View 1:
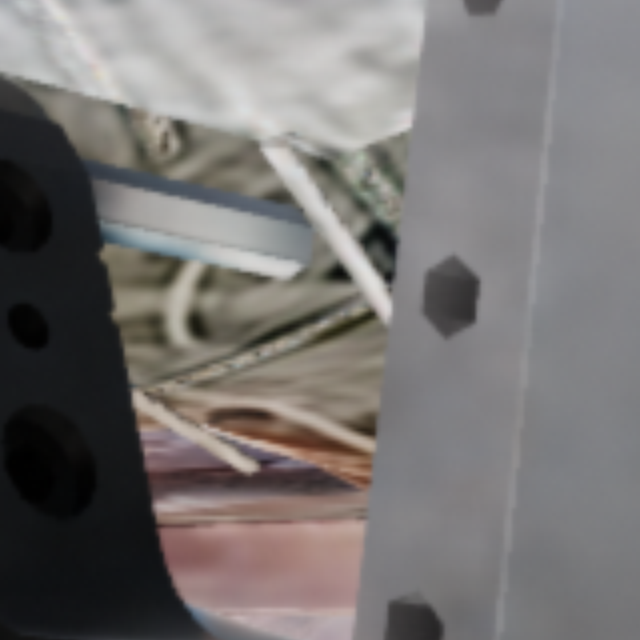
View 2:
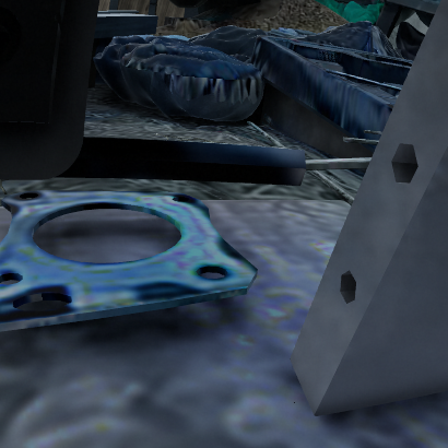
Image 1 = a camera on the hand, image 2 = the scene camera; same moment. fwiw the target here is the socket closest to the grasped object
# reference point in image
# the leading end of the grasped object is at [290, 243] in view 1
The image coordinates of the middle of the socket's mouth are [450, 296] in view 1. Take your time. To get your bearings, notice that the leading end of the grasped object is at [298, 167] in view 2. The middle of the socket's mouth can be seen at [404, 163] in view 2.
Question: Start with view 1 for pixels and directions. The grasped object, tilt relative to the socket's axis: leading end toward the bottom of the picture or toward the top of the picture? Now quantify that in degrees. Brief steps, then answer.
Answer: Leading end at [290, 243]
10 mm back along its center line: [198, 223]
If it were straight, that would be at [194, 223]
The difference has a component of 1.2 px toward the top of the picture
At about 12.55 px/mm, that's 1.2 / 12.55 = 0.1 mm
Its rear end leans asin(0.1 / 10) = 1° that way, so its leading end points toward the bottom of the picture
Answer: Down, 1°

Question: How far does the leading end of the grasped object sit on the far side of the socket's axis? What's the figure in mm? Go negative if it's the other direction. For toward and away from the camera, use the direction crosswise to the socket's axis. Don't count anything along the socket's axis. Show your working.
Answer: View 1: leading end at [290, 243], socket at [450, 296]
View 2: leading end at [298, 167], socket at [404, 163]
Let g be the gap along the axis, d the offset away from view 1's camera, and s the offset downward in view 1
s ≈ -1.8 mm
In view 1 it looks 13.1 mm out along the axis: 0.72 g + 0.69 d + 0.01 s = 13.1
In view 2 it looks 15.2 mm out along the axis: 0.82 g - 0.48 d - 0.32 s = 15.2
Solving: g = 18.0 mm, d = 0.2 mm
Answer: +0.2

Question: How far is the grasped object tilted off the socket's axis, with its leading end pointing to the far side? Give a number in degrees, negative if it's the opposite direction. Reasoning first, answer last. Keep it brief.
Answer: Leading end at [290, 243]
10 mm back along its center line: [198, 223]
If it were straight, that would be at [194, 223]
The difference has a component of 4.0 px to the near side
At about 7.36 px/mm, that's 4.0 / 7.36 = 0.5 mm
Its rear end leans asin(0.5 / 10) = 3° that way, so its leading end points to the far side
Answer: +3

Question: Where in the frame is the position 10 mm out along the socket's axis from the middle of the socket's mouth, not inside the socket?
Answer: [362, 279]

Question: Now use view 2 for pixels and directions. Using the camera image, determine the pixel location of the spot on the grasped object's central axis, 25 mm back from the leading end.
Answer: [125, 158]

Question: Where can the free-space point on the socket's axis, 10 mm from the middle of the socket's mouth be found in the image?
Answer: [349, 159]

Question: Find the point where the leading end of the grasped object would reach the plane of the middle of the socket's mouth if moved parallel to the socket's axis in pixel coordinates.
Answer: [400, 173]

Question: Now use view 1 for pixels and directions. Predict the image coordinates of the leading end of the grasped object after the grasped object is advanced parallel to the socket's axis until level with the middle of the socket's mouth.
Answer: [451, 275]

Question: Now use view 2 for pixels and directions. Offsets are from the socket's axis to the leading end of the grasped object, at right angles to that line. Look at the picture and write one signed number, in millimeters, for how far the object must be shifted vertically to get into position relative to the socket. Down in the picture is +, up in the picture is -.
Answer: -1.6 mm

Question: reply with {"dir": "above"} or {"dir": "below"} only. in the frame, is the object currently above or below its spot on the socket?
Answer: {"dir": "below"}
